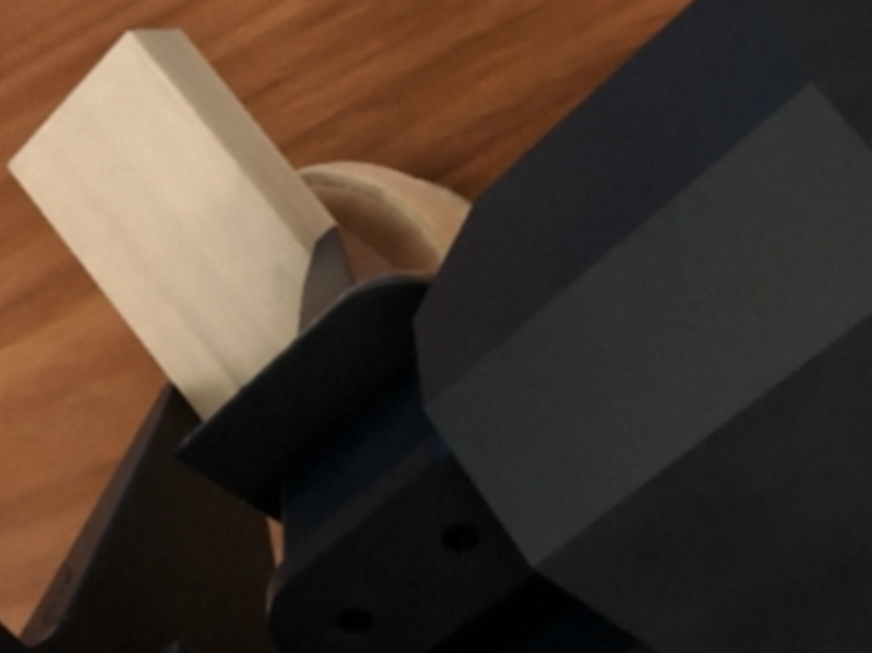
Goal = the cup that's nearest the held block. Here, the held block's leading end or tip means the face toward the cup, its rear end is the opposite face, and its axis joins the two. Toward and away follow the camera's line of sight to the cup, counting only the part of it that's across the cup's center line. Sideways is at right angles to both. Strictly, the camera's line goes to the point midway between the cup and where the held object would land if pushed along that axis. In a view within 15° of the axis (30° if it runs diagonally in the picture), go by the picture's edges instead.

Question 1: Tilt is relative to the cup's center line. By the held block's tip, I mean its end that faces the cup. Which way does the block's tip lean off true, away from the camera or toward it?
Toward

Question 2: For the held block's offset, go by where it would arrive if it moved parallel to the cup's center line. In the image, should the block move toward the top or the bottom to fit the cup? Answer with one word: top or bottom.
bottom
